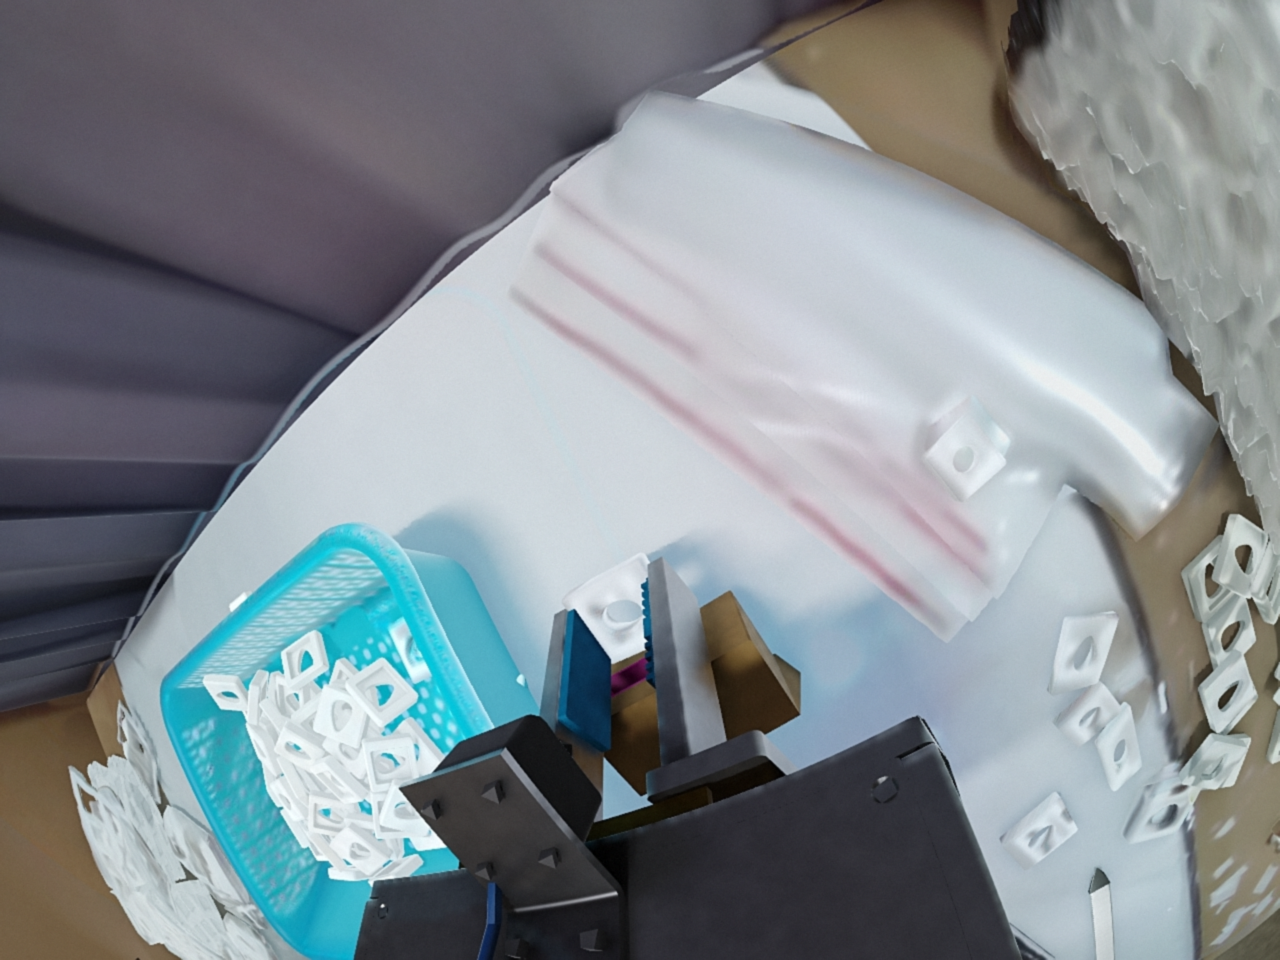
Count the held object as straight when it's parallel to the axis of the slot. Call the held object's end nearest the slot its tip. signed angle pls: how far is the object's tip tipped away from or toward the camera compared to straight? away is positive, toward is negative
-4°

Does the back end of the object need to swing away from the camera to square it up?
No

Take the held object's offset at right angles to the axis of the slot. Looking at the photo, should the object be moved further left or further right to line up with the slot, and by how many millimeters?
Further left, 4.3 mm

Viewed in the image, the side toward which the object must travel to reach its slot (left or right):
Left

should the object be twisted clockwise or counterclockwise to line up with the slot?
counterclockwise

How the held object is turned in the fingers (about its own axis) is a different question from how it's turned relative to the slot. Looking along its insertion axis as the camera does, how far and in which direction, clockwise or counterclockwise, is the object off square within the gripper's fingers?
It's 5° clockwise off square in the fingers.

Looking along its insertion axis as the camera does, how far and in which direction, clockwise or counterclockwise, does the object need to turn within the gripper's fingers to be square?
It needs to turn 5° counterclockwise in the fingers.
